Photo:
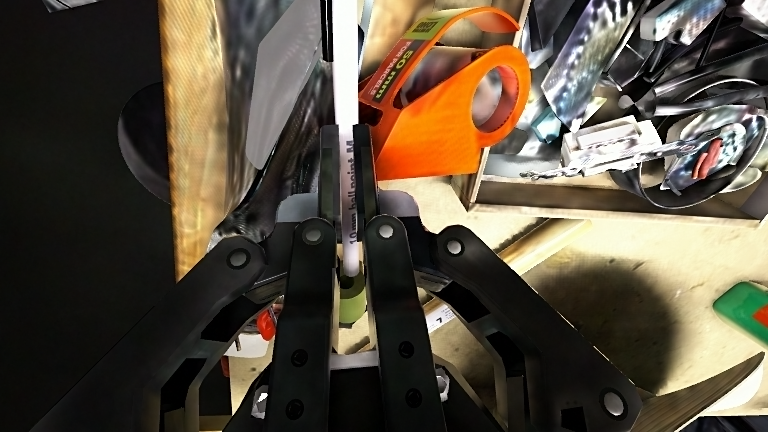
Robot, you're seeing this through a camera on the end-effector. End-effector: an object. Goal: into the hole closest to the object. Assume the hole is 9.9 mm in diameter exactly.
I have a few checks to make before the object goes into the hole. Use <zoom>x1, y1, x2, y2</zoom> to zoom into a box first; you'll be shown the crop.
<zoom>290, 220, 390, 320</zoom>
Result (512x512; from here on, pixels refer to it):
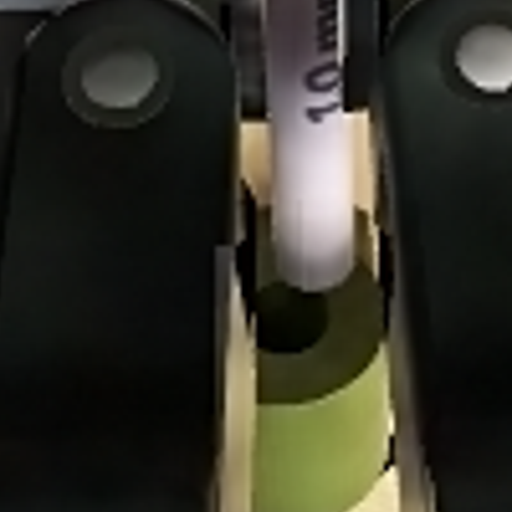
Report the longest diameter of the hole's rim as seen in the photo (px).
90 px
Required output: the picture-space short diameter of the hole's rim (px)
74 px
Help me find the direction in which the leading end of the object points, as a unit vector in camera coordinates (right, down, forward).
[-0.05, 0.78, 0.63]
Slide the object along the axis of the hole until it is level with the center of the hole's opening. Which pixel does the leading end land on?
(319, 340)
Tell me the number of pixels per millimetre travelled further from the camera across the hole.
7.5
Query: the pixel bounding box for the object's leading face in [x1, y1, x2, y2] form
[275, 232, 354, 293]
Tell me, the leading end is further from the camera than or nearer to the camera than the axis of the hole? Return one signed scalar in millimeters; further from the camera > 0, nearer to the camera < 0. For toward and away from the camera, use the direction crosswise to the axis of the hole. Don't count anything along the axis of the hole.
-3.6
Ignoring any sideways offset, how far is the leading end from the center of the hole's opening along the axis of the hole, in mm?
14.2 mm
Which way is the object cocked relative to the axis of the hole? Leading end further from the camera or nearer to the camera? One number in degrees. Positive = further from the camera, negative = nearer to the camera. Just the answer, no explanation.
-4
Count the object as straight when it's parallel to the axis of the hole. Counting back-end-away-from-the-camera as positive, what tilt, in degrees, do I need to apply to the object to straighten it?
-4 degrees
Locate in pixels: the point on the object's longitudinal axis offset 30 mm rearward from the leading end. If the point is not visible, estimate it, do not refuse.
(308, 46)
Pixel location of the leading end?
(315, 262)
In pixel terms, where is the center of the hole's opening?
(286, 316)
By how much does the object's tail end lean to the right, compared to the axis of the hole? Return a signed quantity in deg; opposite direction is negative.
+1
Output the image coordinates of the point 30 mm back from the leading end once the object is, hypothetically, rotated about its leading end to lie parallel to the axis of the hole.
(304, 61)
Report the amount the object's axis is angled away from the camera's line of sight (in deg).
40°
